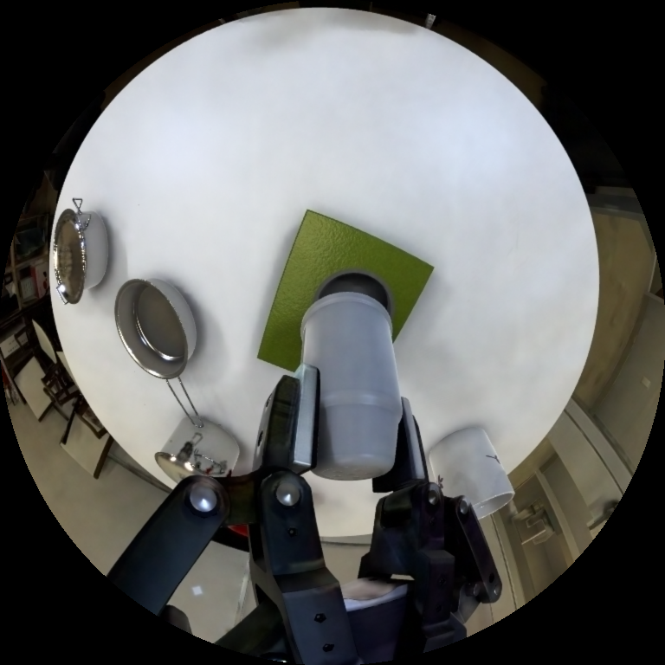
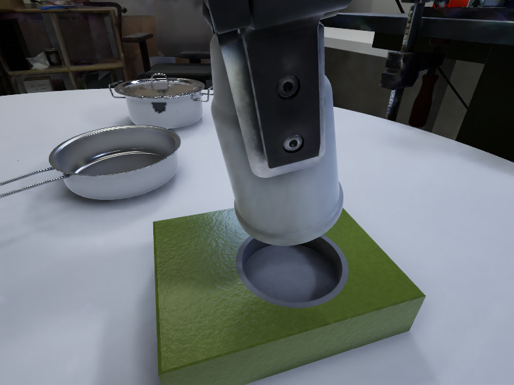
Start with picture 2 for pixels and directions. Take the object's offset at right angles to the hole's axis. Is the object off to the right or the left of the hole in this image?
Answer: The left

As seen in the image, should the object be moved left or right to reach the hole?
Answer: Right

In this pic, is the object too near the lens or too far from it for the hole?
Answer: Too far

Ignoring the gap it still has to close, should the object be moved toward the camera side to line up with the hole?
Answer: Yes

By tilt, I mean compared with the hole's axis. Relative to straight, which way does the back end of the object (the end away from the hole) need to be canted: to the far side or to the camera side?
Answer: Far side

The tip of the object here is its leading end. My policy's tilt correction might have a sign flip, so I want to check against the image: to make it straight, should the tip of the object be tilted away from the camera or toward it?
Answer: The tip should be tilted toward the camera.

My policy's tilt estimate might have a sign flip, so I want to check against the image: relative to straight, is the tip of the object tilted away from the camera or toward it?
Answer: The tip is tilted away from the camera.

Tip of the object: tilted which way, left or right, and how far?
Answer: 10° to the right
